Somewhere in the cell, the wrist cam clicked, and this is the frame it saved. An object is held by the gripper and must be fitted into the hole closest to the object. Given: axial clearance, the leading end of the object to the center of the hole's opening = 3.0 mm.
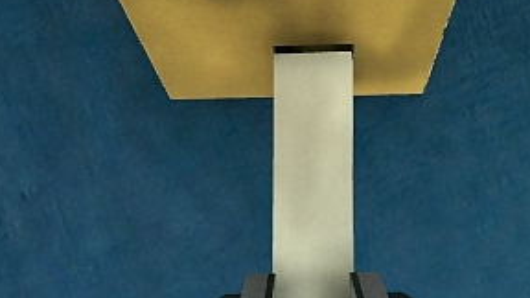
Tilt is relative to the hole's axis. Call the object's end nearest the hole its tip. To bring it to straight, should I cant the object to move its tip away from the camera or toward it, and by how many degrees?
Tip away from the camera, 11°
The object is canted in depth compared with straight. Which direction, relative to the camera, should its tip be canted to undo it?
Away from the camera
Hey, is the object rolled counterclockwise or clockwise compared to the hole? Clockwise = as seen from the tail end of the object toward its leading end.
counterclockwise
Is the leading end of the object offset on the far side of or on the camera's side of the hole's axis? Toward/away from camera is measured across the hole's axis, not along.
camera's side
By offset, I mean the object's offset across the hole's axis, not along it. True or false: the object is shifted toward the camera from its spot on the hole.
True
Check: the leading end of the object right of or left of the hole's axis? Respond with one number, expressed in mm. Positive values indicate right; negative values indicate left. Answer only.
0.0
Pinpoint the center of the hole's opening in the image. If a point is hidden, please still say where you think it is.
(313,54)
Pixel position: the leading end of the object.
(313,57)
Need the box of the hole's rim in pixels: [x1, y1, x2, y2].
[272, 43, 354, 63]
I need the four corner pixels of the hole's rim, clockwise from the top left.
(272,46), (354,43), (353,62), (274,63)
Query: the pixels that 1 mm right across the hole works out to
4.0
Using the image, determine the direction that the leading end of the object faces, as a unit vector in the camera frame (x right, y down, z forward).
[0.00, -1.00, 0.08]
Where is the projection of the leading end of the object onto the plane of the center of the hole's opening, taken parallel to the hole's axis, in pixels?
(313,46)
